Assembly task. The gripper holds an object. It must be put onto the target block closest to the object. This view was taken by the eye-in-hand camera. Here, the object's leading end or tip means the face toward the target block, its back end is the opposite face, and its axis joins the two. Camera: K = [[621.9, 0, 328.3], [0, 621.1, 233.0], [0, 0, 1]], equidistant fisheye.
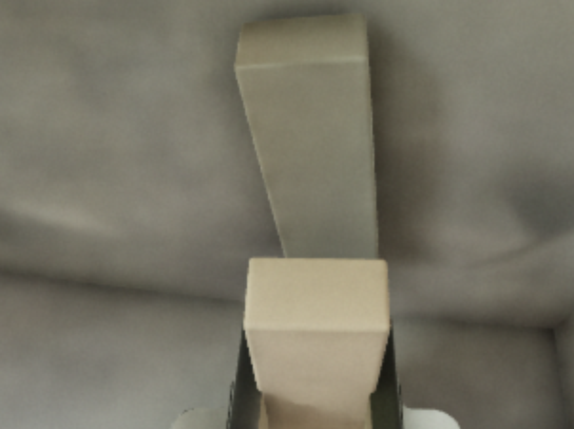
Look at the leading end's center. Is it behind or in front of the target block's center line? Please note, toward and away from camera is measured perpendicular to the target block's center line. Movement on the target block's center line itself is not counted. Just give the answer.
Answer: behind
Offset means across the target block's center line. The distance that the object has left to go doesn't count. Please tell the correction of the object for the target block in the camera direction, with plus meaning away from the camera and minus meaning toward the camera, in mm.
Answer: -22.1 mm
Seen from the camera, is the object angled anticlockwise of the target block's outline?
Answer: No
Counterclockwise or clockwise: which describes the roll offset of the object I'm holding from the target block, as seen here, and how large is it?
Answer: Clockwise, 6°.
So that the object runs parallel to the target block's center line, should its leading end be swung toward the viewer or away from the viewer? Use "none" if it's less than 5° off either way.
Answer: none
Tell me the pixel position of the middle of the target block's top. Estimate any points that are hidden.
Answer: x=320, y=189
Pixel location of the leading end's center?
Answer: x=317, y=345
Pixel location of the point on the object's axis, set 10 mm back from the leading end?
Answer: x=316, y=386
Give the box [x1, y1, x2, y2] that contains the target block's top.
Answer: [230, 55, 380, 276]
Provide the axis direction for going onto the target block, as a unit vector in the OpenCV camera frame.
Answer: [0.01, -0.82, 0.57]
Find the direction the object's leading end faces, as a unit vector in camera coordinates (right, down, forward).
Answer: [0.01, -0.81, 0.58]
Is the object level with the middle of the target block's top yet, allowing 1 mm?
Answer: no
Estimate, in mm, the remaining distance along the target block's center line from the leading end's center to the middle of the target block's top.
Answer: 28.2 mm
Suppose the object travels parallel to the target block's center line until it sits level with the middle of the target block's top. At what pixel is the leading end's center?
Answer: x=319, y=243
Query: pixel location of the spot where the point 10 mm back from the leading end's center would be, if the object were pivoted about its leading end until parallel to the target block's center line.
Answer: x=316, y=386
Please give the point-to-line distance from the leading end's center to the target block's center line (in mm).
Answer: 22.1 mm
